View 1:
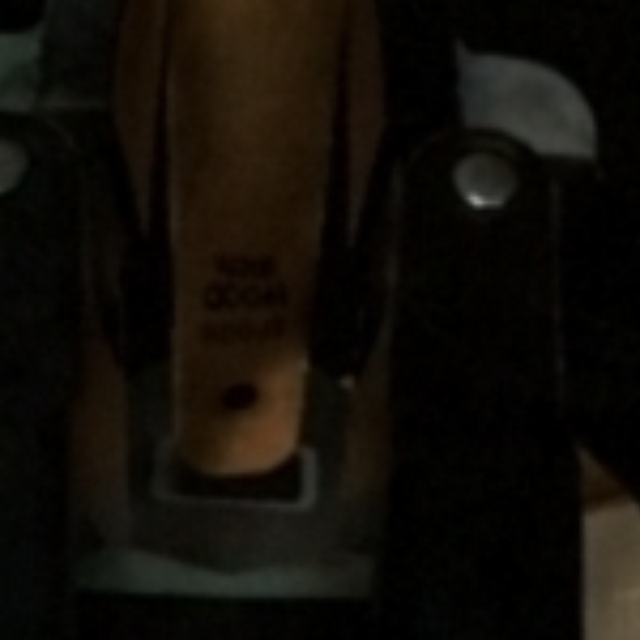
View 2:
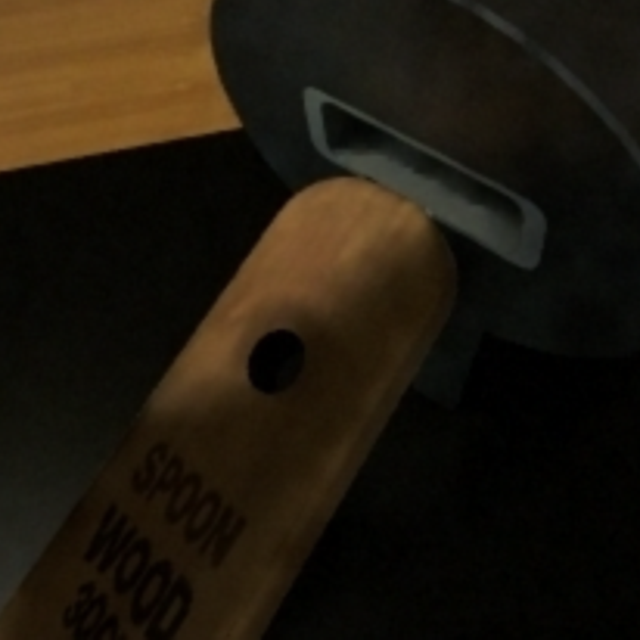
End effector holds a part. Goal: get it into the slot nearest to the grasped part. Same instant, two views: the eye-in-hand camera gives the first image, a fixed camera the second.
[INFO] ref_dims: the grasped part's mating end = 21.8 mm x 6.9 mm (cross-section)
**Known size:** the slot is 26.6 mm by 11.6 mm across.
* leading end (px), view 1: (235, 463)

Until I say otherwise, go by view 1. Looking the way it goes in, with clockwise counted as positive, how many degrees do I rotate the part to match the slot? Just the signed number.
+11.8
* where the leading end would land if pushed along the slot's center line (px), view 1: (234, 472)
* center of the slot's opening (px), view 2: (417, 176)
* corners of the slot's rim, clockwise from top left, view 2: (318, 95), (526, 205), (517, 260), (327, 153)
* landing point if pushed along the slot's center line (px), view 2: (417, 177)
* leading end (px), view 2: (400, 199)
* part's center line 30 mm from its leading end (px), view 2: (233, 454)

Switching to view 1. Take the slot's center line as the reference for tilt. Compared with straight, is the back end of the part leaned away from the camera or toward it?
Away from the camera
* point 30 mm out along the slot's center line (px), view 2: (241, 406)

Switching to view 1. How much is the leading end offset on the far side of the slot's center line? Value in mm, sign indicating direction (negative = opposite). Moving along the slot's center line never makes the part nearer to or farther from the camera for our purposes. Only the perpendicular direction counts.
0.0

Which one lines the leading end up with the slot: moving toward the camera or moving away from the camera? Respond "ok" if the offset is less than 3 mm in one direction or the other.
ok
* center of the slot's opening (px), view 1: (235, 472)
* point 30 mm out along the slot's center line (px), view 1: (237, 385)
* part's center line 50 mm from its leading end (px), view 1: (245, 241)

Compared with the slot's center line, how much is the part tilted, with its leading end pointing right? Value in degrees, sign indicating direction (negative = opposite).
-0.5
